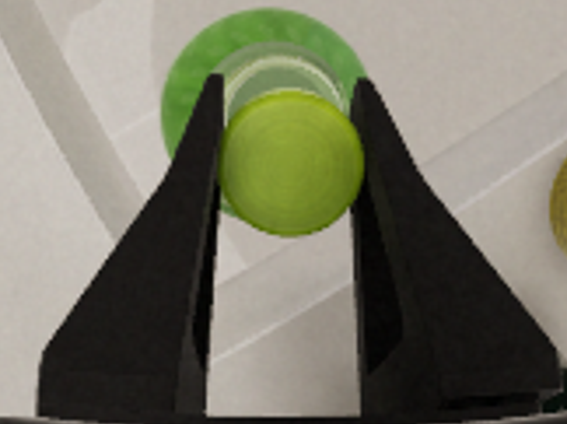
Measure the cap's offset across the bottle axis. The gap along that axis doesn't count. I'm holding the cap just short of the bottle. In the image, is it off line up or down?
down
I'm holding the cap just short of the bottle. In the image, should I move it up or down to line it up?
up
